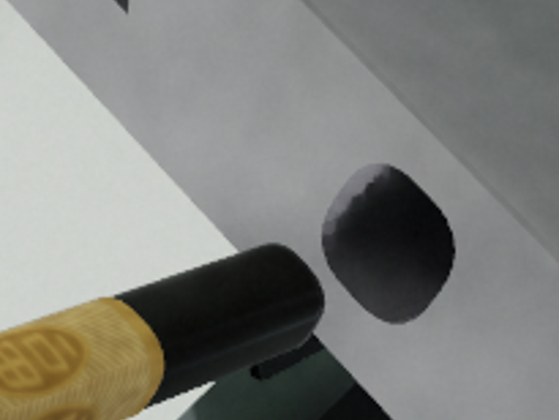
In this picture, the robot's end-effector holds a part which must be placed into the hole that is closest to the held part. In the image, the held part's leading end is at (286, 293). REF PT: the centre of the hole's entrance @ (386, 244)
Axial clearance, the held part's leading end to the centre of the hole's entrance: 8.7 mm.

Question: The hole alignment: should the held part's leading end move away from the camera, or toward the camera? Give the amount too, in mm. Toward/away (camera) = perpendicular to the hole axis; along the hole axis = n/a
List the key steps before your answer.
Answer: Leading end at (286, 293), hole at (386, 244)
Gap along the axis ≈ 8.7 mm
Pushed straight in, it lands at (363, 267)
Its miss has a component of 29.6 px away from the camera
Scale that way ≈ 11.41 px/mm
Offset = 29.6 / 11.41 = 2.6 mm
Answer: 2.6 mm toward

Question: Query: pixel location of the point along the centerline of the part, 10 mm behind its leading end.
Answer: (192, 329)

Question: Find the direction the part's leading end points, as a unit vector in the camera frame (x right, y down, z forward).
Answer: [0.62, -0.22, 0.75]

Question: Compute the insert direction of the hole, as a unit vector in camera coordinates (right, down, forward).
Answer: [0.63, -0.21, 0.75]

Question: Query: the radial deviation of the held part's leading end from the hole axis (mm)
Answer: 2.8
